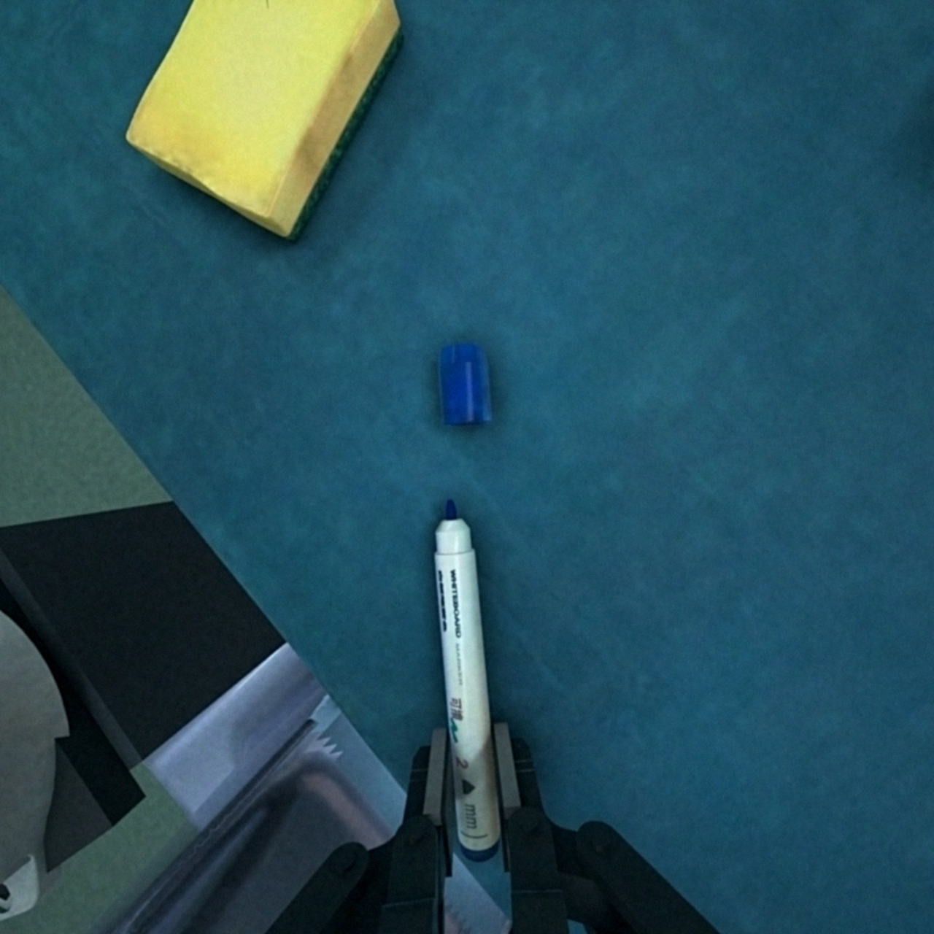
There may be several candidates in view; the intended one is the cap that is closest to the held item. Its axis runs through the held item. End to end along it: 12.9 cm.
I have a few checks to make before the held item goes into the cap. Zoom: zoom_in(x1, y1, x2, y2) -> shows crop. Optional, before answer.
zoom_in(300, 410, 520, 630)
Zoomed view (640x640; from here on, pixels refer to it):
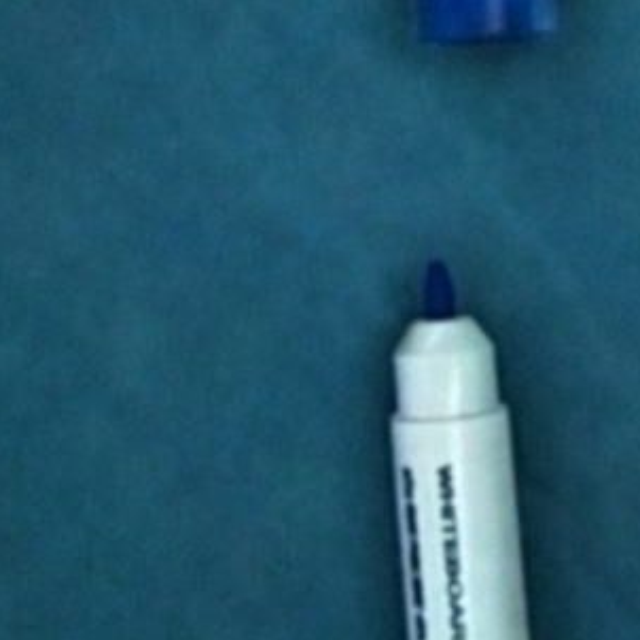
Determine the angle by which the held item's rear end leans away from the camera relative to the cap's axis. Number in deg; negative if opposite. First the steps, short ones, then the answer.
If it were straight, the held item would be seen about 97° from end-on
It's seen about 91° from end-on
Its rear end leans 97 - 91 = 6° nearer to the camera, so its leading end points further from the camera
Final answer: -6
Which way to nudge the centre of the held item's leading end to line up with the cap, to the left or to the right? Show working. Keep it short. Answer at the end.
Leading end at (435, 260), cap at (486, 40)
Gap along the axis ≈ 28.8 mm
Pushed straight in, it lands at (418, 45)
Its miss has a component of 67.5 px to the left
Scale that way ≈ 7.49 px/mm
Offset = 67.5 / 7.49 = 9.0 mm
Final answer: Right
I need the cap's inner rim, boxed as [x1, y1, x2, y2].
[435, 35, 537, 45]
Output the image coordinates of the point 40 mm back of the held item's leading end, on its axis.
(462, 562)
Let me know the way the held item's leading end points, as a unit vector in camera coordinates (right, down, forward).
[-0.09, -0.99, 0.06]
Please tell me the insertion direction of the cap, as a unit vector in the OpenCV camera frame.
[-0.08, -1.00, -0.05]
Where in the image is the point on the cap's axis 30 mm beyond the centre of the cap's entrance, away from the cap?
(503, 263)
